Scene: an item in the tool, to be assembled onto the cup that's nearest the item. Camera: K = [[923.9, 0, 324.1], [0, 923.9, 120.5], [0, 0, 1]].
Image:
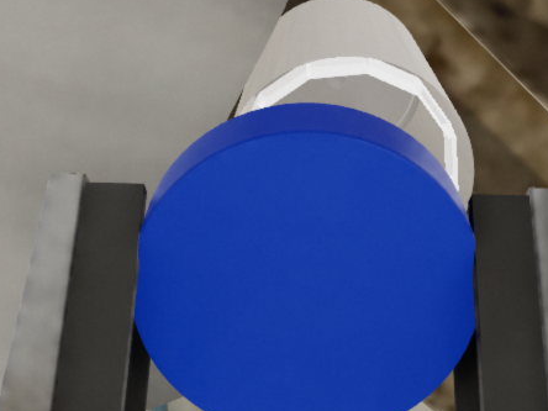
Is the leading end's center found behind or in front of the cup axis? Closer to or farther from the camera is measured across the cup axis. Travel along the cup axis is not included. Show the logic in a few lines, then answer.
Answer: Leading end at (306, 258), cup at (347, 173)
Gap along the axis ≈ 34.4 mm
Pushed straight on, it lands at (306, 160)
Its miss has a component of 15.0 px toward the viewer
Scale that way ≈ 5.28 px/mm
Offset = 15.0 / 5.28 = 2.8 mm
So: in front
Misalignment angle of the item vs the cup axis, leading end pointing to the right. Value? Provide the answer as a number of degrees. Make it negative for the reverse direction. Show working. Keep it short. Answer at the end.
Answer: Leading end at (306, 258)
10 mm back along its center line: (306, 296)
If it were straight, that would be at (306, 296)
The difference has a component of 0.1 px to the left
At about 7.8 px/mm, that's 0.1 / 7.8 = 0.0 mm
Its rear end leans asin(0.0 / 10) = 0° that way
So: 0
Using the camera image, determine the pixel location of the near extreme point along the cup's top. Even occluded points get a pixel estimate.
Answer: (342, 65)
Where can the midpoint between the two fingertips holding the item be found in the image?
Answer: (307, 205)
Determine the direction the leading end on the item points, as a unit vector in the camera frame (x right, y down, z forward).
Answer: [-0.02, -0.35, 0.94]
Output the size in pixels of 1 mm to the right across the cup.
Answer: 5.7
